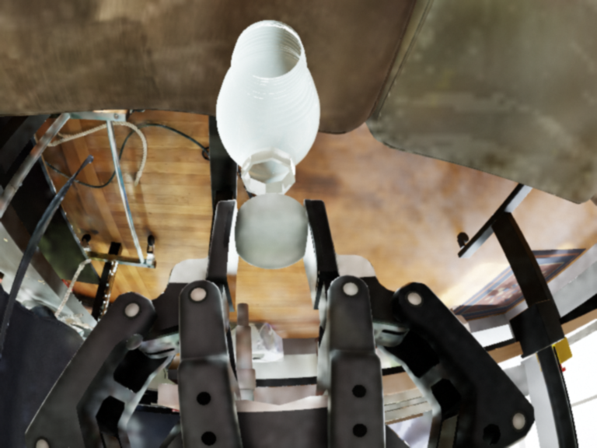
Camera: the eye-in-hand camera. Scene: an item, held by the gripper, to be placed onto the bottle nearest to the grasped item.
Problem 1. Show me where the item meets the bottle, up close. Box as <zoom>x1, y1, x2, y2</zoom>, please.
<zoom>200, 110, 360, 270</zoom>
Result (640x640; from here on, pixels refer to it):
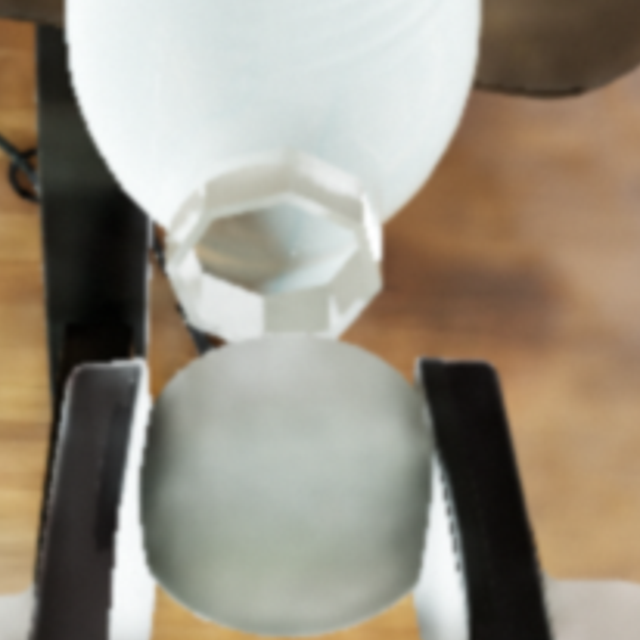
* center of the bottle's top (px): [274, 277]
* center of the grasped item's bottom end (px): [287, 456]
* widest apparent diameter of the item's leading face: 294 px
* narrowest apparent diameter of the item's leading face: 232 px
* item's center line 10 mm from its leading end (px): [289, 522]
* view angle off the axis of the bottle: 43°
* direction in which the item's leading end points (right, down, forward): [-0.09, -0.62, 0.78]
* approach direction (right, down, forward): [-0.09, -0.78, 0.62]
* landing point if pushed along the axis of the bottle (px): [281, 288]
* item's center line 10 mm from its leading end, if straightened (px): [291, 539]

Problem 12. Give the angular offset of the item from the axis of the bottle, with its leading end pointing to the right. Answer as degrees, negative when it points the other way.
1

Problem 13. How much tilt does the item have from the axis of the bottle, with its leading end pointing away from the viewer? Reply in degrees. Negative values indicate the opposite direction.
13

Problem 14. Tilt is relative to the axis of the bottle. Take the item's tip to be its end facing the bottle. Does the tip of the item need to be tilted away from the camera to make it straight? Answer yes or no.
no

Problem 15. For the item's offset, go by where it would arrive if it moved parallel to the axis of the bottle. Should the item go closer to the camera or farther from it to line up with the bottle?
Closer

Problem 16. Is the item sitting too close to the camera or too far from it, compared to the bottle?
Too far
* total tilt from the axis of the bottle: 13°
